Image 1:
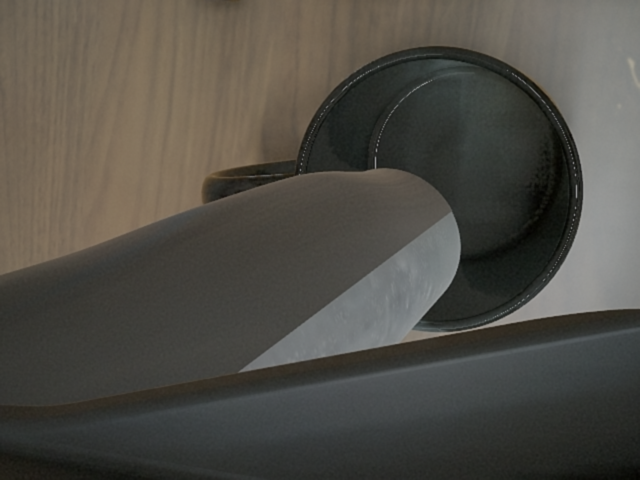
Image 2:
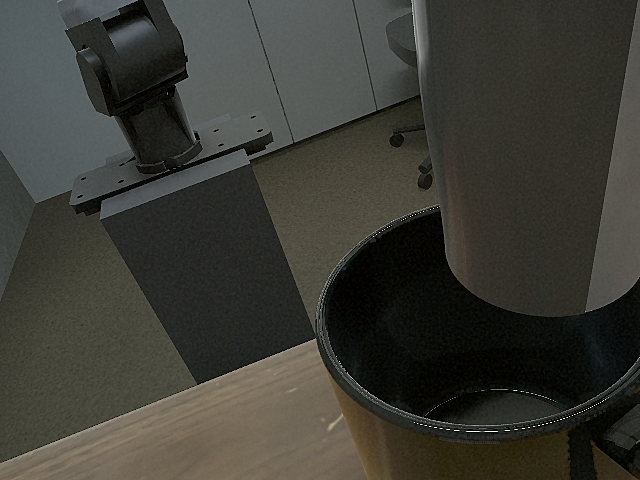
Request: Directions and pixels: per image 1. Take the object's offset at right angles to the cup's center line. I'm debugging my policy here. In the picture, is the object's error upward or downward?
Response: Downward
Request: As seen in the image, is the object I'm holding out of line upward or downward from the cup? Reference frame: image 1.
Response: downward
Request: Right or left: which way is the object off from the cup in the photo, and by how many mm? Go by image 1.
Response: Left, 10.4 mm
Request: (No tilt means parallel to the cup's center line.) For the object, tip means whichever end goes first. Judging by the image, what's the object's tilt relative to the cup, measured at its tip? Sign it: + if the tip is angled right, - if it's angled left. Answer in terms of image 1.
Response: 6°
